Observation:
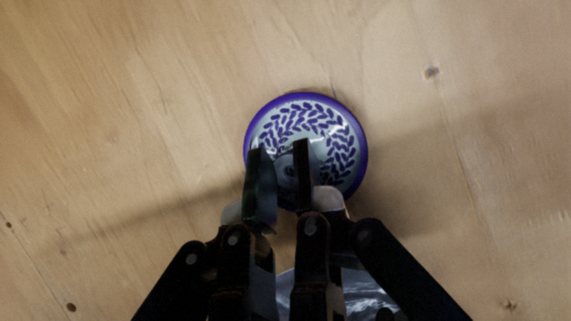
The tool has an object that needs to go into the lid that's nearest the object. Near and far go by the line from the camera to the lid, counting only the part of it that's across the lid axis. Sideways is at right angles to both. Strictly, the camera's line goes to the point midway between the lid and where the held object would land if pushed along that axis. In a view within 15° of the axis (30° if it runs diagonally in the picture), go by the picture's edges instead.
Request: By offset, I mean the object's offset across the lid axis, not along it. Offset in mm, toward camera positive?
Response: -8.3 mm

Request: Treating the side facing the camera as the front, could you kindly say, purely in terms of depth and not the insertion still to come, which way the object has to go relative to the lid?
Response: Toward the front

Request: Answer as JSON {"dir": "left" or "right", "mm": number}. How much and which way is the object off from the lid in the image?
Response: {"dir": "left", "mm": 1.5}

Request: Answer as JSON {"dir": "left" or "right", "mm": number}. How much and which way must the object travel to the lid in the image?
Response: {"dir": "right", "mm": 1.5}

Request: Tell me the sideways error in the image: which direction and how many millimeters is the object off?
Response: Left, 1.5 mm
